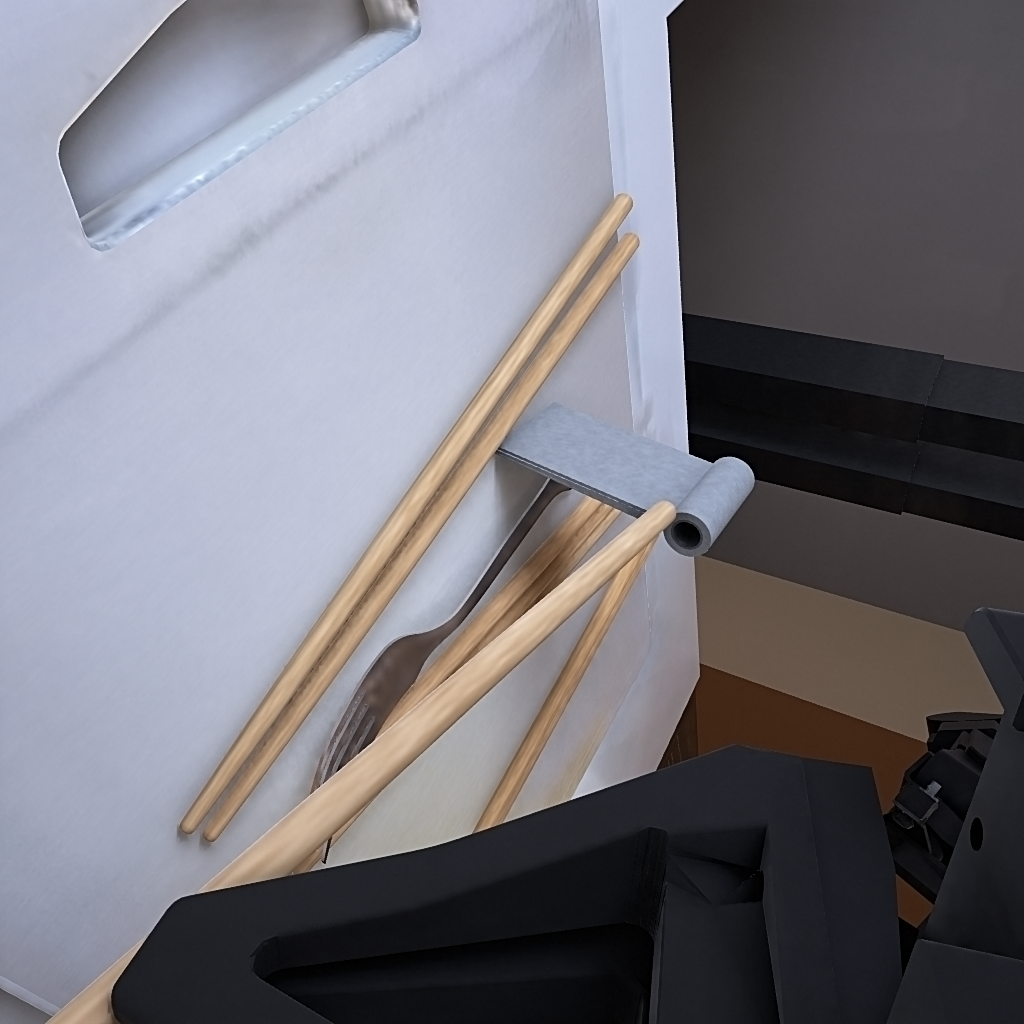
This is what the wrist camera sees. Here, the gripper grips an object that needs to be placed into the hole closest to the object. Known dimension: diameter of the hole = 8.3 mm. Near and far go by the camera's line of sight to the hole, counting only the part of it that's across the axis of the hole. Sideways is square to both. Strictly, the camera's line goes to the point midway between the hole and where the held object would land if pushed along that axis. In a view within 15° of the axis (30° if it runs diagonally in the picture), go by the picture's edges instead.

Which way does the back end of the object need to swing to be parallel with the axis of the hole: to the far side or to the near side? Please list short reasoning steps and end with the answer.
If it were straight, the object would be seen about 36° from end-on
It's seen about 27° from end-on
Its back end leans 36 - 27 = 9° to the near side, so its leading end points to the far side
Answer: far side
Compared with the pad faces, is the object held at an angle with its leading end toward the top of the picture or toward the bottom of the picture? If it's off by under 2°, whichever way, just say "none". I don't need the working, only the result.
none
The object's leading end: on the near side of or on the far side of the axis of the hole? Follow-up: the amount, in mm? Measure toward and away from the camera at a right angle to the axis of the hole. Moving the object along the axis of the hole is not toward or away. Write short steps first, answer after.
Leading end at x=666, y=510, hole at x=686, y=534
Gap along the axis ≈ 1.2 mm
Pushed straight in, it lands at x=667, y=509
Its miss has a component of 8.3 px to the near side
Scale that way ≈ 2.8 px/mm
Offset = 8.3 / 2.8 = 3.0 mm
Answer: near side, 3.0 mm
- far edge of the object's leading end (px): x=659, y=519
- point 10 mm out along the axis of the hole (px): x=673, y=551
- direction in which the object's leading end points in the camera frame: [0.49, -0.31, 0.81]
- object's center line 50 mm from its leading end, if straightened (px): x=587, y=602
